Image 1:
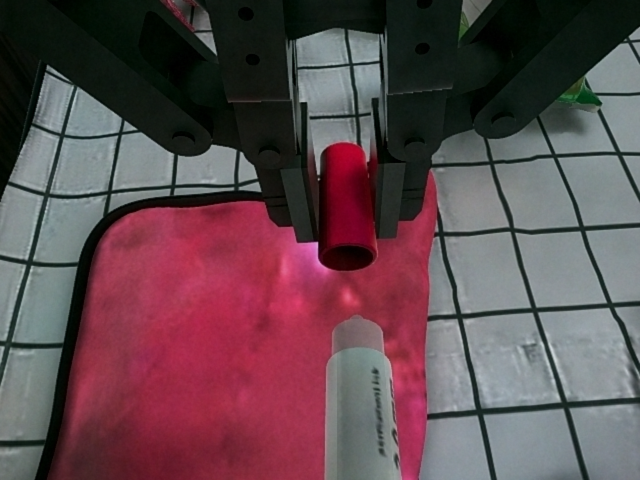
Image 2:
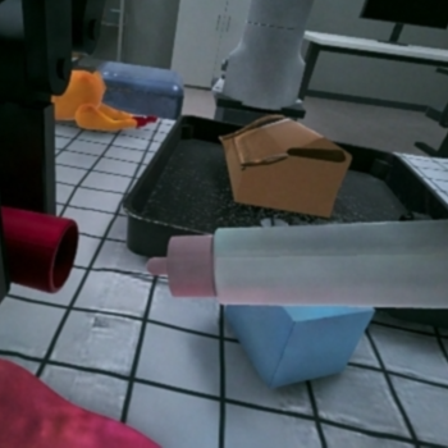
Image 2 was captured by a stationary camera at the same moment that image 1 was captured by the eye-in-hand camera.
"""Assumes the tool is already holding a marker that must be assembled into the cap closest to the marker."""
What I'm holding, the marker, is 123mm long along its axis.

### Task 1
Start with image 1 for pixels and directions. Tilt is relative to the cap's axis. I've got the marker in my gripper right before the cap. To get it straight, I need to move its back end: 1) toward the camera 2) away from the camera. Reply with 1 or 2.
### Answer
2
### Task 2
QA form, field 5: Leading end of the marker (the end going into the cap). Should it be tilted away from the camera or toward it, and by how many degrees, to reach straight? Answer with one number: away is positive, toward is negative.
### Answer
-18°
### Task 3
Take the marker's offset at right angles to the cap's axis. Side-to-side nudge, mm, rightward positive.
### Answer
-1.5 mm
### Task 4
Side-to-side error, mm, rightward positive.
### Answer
1.5 mm
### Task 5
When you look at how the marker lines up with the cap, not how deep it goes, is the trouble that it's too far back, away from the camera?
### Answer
No
